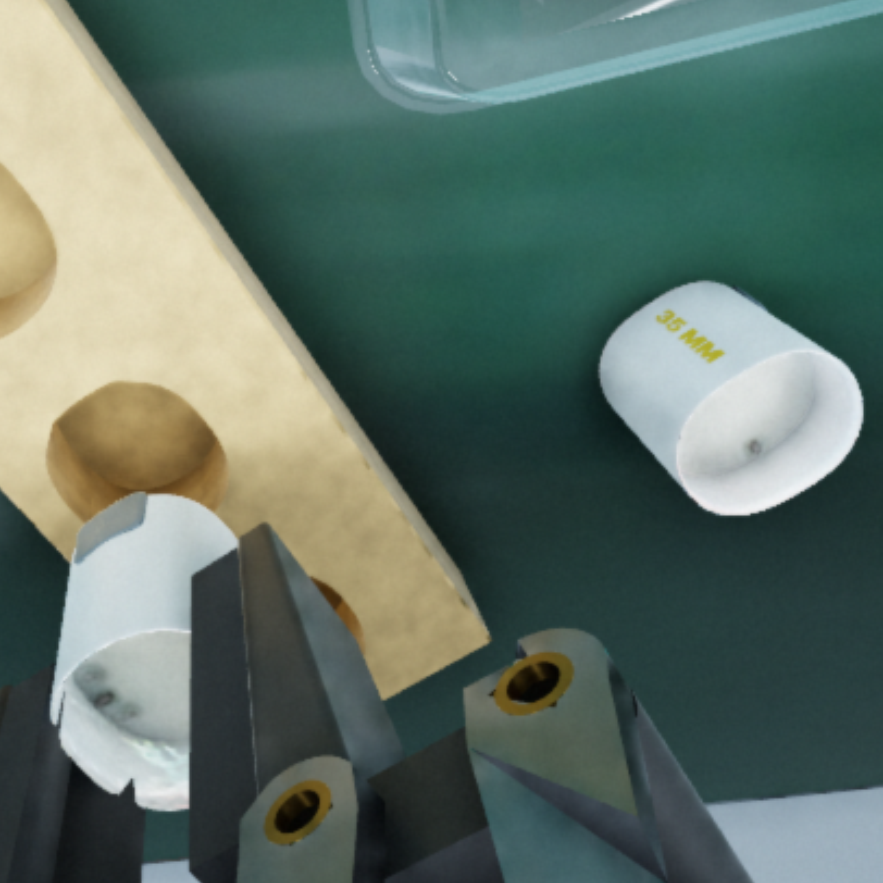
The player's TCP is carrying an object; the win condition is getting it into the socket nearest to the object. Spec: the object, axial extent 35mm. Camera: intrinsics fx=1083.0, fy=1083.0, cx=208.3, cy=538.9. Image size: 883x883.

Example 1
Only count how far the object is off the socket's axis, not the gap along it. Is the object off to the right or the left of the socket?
It's off to the right.
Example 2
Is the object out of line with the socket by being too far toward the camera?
No
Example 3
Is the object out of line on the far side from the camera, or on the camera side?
On the far side from the camera, 6.9 mm.
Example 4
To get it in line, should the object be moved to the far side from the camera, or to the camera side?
To the camera side, 6.9 mm.
